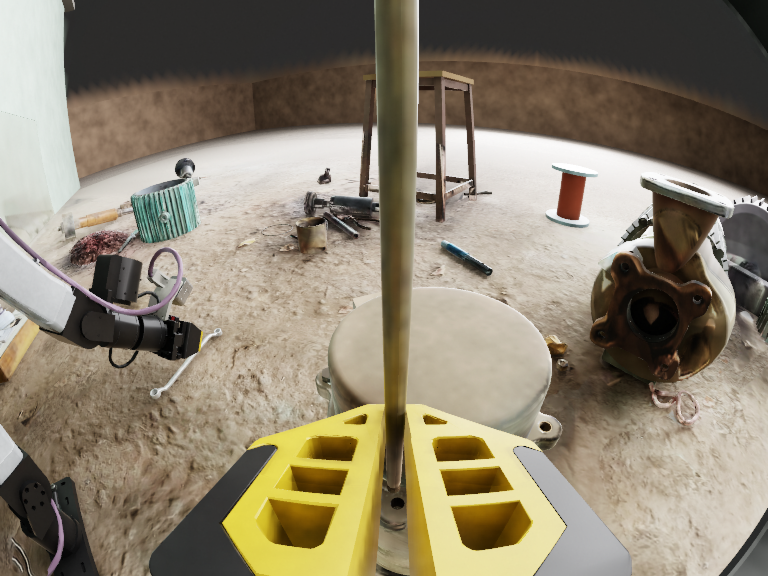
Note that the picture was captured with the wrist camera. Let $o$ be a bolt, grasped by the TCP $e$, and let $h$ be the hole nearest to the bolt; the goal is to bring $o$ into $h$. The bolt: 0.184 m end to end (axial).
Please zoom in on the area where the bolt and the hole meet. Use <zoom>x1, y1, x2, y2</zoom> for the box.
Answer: <zoom>350, 440, 450, 540</zoom>
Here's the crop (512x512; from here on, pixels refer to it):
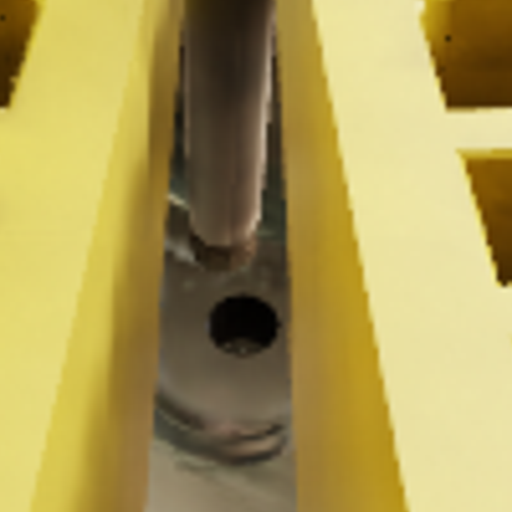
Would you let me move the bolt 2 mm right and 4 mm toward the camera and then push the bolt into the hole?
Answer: Not yet. Swing the bolt's back end 8° away from the camera, pivoting on its bottom. Then make that move, and push it straight in.
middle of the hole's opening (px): [242, 325]
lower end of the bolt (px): [223, 245]
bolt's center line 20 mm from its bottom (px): [225, 159]
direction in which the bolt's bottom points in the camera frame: [0.02, 0.78, 0.62]
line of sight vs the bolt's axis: 18°
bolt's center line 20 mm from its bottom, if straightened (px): [224, 123]
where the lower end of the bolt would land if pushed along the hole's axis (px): [222, 287]
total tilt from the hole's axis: 8°
